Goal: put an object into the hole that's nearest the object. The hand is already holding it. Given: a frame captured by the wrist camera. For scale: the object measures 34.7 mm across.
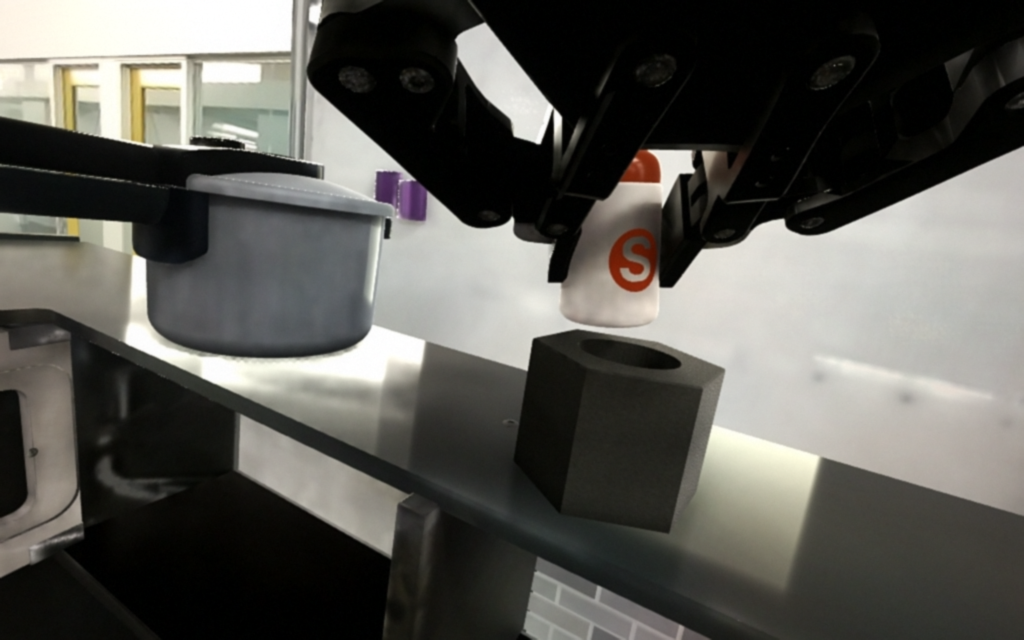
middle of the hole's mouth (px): x=628, y=352
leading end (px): x=607, y=317
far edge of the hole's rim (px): x=629, y=342
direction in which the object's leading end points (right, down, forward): [-0.01, 0.97, 0.25]
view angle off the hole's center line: 78°
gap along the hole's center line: 11 mm
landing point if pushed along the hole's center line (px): x=601, y=346
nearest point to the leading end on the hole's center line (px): x=634, y=323
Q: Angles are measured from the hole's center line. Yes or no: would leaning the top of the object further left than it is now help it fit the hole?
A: no
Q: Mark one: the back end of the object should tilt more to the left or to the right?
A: right
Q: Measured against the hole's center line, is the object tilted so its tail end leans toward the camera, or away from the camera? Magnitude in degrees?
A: toward, 5°
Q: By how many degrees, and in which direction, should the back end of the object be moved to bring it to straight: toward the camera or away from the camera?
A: 5°, away from the camera
